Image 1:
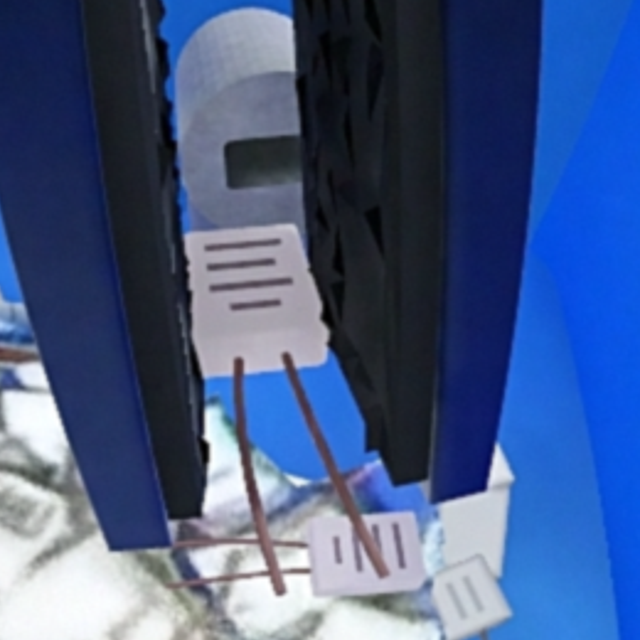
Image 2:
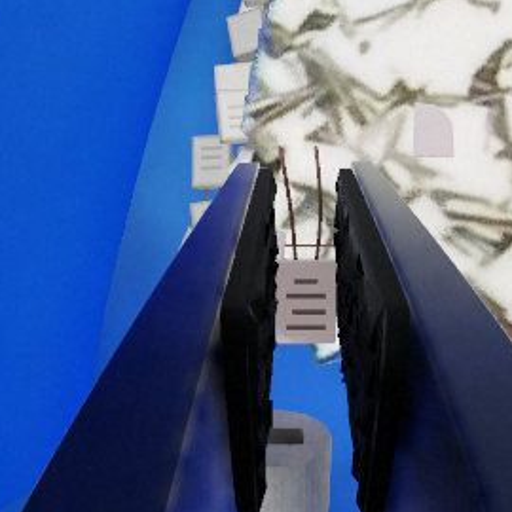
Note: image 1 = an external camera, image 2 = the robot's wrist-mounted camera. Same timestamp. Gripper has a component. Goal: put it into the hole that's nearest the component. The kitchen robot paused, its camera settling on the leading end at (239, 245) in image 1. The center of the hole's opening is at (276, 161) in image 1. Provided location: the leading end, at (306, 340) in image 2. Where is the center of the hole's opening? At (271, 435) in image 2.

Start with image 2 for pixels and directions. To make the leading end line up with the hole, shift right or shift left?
Left
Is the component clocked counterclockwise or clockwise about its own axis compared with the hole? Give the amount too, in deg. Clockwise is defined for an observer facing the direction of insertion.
Clockwise, 1 deg
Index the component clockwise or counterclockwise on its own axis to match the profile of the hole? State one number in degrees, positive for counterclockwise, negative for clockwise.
1
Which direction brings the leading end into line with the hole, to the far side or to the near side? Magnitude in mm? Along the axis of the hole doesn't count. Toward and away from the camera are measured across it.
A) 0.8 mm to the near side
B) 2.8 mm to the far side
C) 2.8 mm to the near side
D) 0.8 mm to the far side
B
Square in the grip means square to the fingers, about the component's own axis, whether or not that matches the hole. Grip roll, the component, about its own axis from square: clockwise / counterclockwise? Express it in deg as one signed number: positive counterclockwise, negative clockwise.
-2
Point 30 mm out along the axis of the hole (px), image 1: (330, 320)
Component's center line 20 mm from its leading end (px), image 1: (273, 407)
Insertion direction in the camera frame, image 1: [-0.16, -0.46, 0.87]
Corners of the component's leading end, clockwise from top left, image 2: (277, 336), (335, 336), (336, 344), (275, 344)
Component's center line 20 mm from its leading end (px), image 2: (305, 229)
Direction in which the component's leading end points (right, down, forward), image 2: [0.02, 0.97, 0.23]
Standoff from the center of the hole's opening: 21.0 mm
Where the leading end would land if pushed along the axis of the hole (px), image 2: (305, 442)
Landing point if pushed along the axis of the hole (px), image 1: (221, 147)
